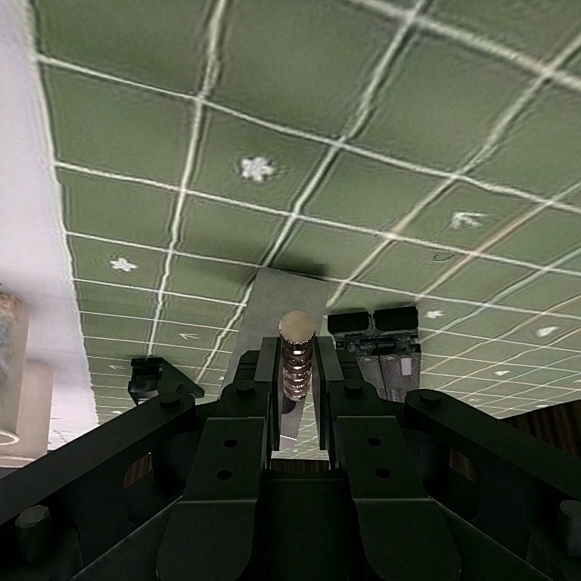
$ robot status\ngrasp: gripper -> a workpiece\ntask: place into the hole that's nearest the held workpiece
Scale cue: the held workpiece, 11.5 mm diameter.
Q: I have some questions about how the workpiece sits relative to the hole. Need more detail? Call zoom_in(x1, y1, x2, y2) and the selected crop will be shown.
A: zoom_in(250, 350, 350, 450)
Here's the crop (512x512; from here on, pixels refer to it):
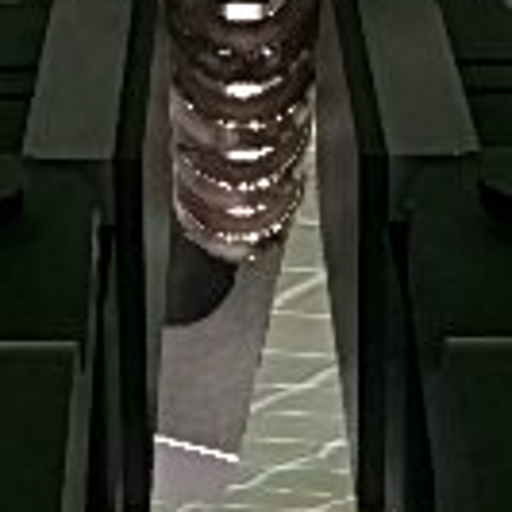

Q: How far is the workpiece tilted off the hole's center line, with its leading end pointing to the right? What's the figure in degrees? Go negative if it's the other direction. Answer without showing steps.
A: 3

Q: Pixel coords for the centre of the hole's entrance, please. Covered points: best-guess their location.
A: [170, 258]

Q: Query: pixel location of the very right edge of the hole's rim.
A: [238, 259]

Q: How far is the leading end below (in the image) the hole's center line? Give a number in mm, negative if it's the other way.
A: -3

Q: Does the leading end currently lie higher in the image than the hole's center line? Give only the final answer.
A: Yes

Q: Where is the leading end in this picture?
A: [238, 221]

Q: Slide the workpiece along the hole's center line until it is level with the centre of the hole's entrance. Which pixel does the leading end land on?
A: [237, 224]

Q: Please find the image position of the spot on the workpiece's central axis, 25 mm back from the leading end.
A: [239, 140]

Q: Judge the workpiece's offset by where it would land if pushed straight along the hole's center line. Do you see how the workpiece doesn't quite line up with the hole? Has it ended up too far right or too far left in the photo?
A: It's ended up too far right.

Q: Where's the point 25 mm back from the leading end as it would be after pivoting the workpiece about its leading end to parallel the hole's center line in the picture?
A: [258, 144]

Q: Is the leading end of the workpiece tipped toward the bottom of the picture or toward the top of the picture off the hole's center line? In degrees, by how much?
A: 1° down

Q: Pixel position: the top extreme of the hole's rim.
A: [171, 191]

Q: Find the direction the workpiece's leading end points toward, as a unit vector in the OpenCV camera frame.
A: [0.01, 0.47, 0.88]

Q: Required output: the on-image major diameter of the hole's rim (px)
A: 136

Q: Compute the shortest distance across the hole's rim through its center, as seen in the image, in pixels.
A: 133
